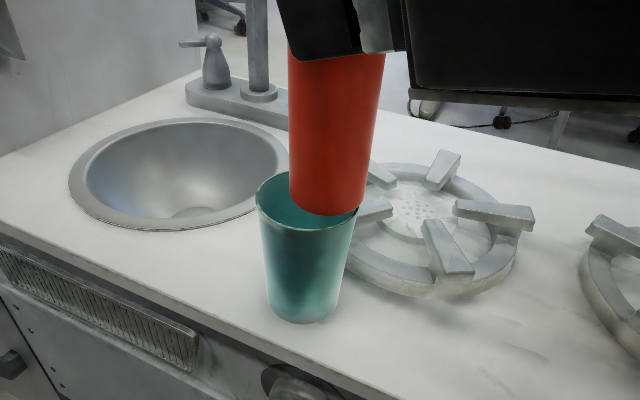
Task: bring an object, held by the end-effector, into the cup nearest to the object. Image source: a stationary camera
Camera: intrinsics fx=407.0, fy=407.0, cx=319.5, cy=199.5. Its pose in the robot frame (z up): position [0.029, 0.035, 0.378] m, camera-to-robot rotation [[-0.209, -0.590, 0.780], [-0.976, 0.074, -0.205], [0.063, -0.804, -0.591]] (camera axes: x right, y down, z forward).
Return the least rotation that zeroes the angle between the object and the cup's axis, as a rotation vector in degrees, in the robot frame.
[2, 4, 0]

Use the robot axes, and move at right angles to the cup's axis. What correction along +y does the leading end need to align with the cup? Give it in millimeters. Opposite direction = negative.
9
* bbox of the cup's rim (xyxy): [258, 170, 357, 228]
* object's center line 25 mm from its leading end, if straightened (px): (331, 142)
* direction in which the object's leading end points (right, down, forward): [-0.04, 0.76, 0.65]

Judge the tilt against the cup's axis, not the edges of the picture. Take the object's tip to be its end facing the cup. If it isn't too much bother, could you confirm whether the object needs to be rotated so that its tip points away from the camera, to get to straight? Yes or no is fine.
No
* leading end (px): (326, 191)
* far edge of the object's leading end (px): (327, 169)

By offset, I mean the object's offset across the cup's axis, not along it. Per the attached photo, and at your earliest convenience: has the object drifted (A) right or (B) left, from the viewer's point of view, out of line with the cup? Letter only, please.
A

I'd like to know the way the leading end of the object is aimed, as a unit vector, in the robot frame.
[0.06, -0.03, -1.00]
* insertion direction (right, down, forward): [-0.06, 0.80, 0.59]
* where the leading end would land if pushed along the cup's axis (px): (326, 195)
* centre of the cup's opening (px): (307, 196)
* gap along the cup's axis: 2 mm
